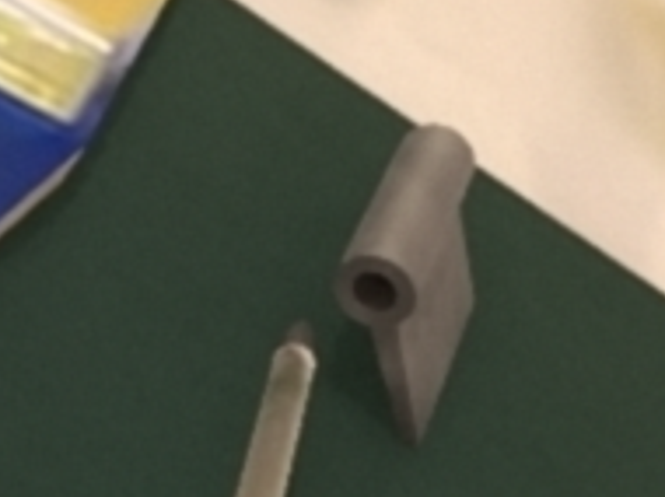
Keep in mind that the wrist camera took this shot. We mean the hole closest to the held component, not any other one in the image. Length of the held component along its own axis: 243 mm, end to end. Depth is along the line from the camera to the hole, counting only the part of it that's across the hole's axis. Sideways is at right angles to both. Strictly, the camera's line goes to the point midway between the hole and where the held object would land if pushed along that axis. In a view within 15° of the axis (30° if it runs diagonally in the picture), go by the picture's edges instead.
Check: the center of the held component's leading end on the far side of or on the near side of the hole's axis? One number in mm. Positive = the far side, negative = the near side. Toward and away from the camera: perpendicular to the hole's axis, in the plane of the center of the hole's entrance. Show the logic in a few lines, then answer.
Leading end at (303, 325), hole at (374, 291)
Gap along the axis ≈ 17.6 mm
Pushed straight in, it lands at (335, 262)
Its miss has a component of 8.0 px to the near side
Scale that way ≈ 4.92 px/mm
Offset = 8.0 / 4.92 = 1.6 mm
Answer: -1.6
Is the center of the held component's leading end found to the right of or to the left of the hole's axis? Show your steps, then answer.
Leading end at (303, 325), hole at (374, 291)
Gap along the axis ≈ 17.6 mm
Pushed straight in, it lands at (335, 262)
Its miss has a component of 48.0 px left
Scale that way ≈ 6.12 px/mm
Offset = 48.0 / 6.12 = 7.8 mm
Answer: Left
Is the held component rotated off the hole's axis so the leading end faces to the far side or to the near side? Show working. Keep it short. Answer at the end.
If it were straight, the held component would be seen about 40° from end-on
It's seen about 33° from end-on
Its tail end leans 40 - 33 = 7° to the near side, so its leading end points to the far side
Answer: Far side
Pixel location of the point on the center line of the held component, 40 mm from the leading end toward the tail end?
(265, 485)
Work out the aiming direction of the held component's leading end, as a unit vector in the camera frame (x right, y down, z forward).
[0.06, -0.33, 0.94]
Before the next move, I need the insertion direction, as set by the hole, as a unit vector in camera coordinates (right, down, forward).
[0.24, -0.38, 0.89]
